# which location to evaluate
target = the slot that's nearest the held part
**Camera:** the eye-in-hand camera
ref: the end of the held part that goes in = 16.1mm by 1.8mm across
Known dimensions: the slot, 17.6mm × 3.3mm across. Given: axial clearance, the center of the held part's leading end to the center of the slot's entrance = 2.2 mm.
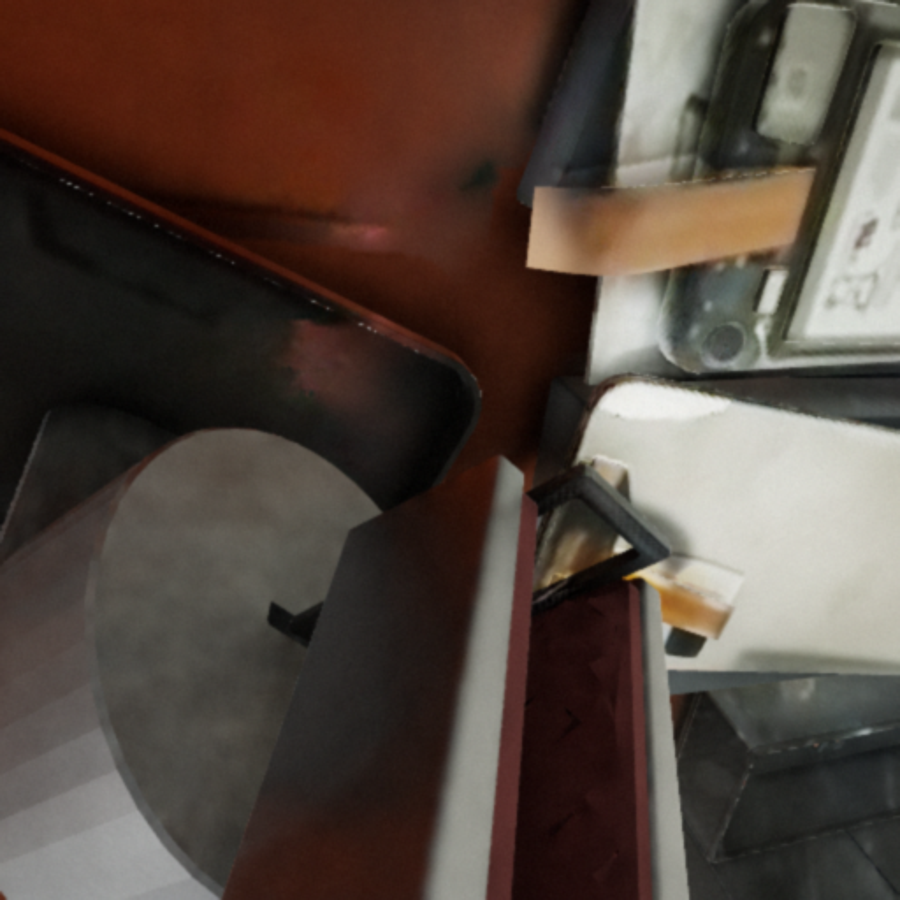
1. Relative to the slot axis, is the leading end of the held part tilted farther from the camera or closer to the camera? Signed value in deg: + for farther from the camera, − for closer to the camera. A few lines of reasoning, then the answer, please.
Leading end at [335, 652]
30 mm back along its center line: [515, 564]
If it were straight, that would be at [530, 564]
The difference has a component of 12.1 px closer to the camera
At about 3.63 px/mm, that's 12.1 / 3.63 = 3.3 mm
Its rear end leans asin(3.3 / 30) = 6° that way, so its leading end points farther from the camera
Final answer: 6
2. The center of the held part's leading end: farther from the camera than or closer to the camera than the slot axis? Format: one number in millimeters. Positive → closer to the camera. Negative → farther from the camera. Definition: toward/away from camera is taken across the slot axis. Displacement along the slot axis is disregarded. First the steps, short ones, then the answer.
Leading end at [335, 652], slot at [318, 643]
Gap along the axis ≈ 2.2 mm
Pushed straight in, it lands at [322, 657]
Its miss has a component of 1.2 px closer to the camera
Scale that way ≈ 5.07 px/mm
Offset = 1.2 / 5.07 = 0.2 mm
Final answer: 0.2
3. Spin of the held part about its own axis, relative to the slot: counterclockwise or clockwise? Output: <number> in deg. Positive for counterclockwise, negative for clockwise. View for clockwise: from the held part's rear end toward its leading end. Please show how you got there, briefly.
Across its leading end, its midline runs from [286, 624] to [380, 678]
Matched to the slot, that would run from [286, 625] to [380, 676]
So it's rolled about 1° clockwise
Final answer: -1
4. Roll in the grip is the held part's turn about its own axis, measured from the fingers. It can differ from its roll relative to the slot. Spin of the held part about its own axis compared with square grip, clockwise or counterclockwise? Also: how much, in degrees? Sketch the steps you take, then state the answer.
Across its leading end, its midline runs from [286, 624] to [380, 678]
Square in the fingers, that would run from [286, 624] to [380, 678]
So it's rolled about 0°
Final answer: 0 deg
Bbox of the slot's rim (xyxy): [267, 604, 364, 678]
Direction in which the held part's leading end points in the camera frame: [-0.73, 0.46, 0.51]
